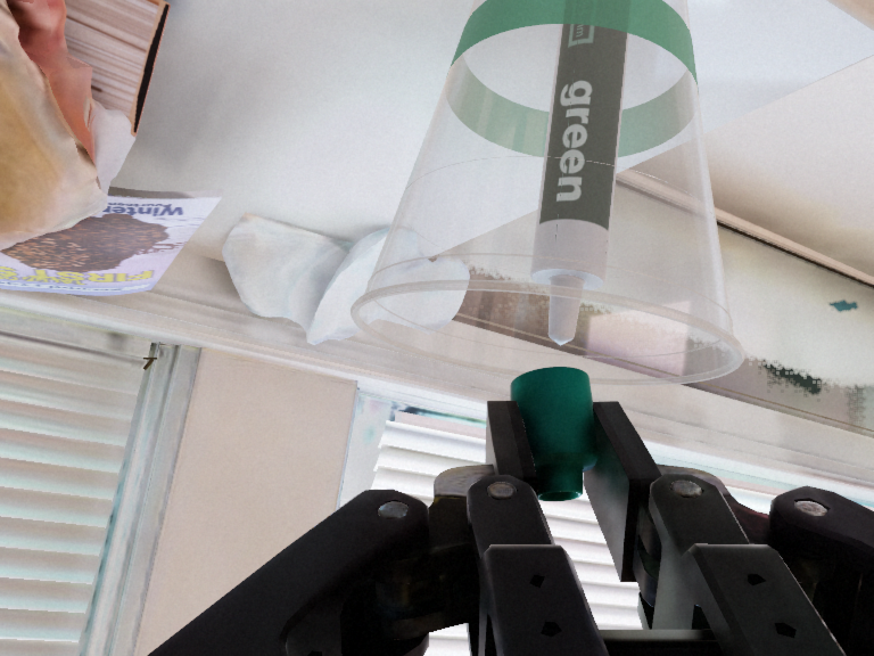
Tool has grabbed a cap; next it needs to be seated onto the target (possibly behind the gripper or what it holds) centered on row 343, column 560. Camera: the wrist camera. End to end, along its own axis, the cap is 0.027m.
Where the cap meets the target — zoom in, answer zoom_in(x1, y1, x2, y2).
zoom_in(420, 260, 670, 510)
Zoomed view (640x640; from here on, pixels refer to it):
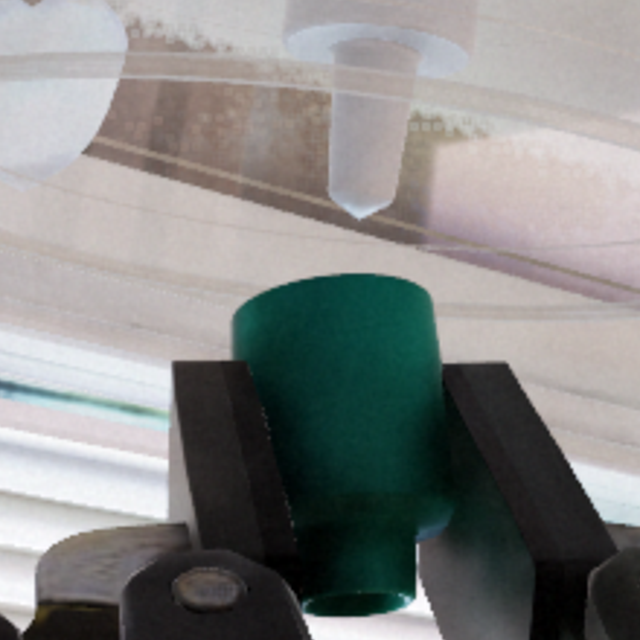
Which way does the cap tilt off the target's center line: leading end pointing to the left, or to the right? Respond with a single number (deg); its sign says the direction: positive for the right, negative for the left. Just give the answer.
-10
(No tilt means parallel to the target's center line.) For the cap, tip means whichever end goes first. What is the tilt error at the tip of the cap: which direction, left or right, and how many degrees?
Left, 10°
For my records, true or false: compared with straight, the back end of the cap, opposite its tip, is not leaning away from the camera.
True
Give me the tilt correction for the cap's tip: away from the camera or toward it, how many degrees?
Toward the camera, 13°
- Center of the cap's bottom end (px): (330, 307)
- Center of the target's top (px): (358, 213)
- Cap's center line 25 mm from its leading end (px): (352, 579)
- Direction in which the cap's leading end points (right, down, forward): [-0.01, -0.89, 0.45]
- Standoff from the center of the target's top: 9.0 mm
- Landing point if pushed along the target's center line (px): (340, 211)
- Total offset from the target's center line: 1.7 mm
